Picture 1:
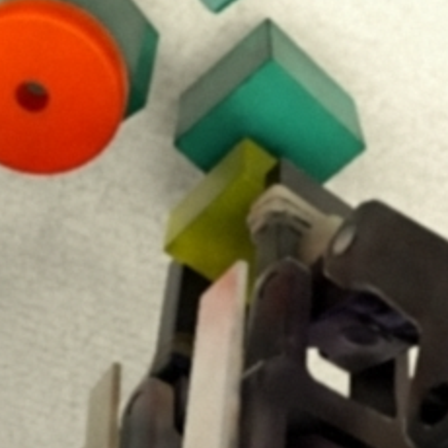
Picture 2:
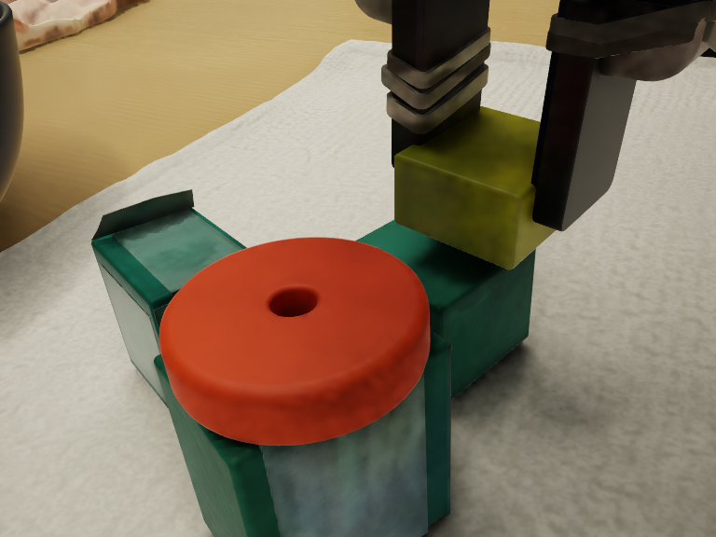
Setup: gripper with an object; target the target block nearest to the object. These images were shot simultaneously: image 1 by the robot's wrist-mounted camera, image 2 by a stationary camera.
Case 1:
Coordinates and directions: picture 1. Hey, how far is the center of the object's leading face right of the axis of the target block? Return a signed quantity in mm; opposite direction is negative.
-3.5
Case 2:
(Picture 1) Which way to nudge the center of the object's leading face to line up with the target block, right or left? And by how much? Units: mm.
Right, 3.5 mm
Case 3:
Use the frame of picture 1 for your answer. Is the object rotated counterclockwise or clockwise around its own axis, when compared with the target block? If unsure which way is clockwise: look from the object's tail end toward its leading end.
Counterclockwise
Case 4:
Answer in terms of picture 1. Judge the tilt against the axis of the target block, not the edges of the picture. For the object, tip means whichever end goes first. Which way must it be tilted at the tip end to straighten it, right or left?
left
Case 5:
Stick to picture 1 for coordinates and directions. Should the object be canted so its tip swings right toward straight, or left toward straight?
Left
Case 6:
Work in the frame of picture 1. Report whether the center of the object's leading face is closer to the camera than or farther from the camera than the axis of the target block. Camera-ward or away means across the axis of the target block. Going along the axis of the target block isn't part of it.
Farther
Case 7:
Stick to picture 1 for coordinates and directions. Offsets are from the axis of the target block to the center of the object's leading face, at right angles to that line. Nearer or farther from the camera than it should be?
farther
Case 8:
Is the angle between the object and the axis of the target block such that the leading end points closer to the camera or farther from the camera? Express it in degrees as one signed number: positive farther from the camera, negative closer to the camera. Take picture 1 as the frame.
-2
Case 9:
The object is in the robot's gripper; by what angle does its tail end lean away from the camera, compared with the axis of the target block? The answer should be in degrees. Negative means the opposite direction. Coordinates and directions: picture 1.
2
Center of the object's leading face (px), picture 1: (258, 212)
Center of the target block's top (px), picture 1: (270, 148)
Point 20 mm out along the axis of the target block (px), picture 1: (273, 195)
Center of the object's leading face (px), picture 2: (490, 214)
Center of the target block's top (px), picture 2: (432, 247)
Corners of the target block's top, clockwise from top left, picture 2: (328, 253), (427, 199), (539, 241), (440, 310)
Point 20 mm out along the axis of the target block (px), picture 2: (431, 159)
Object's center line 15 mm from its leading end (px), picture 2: (497, 145)
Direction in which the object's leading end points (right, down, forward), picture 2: [0.03, 0.81, 0.58]
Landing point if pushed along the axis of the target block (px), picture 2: (489, 251)
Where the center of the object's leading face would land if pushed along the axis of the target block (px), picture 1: (257, 192)
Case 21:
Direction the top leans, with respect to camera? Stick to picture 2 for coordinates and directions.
Toward the camera.
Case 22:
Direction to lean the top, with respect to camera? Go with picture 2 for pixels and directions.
Away from the camera.
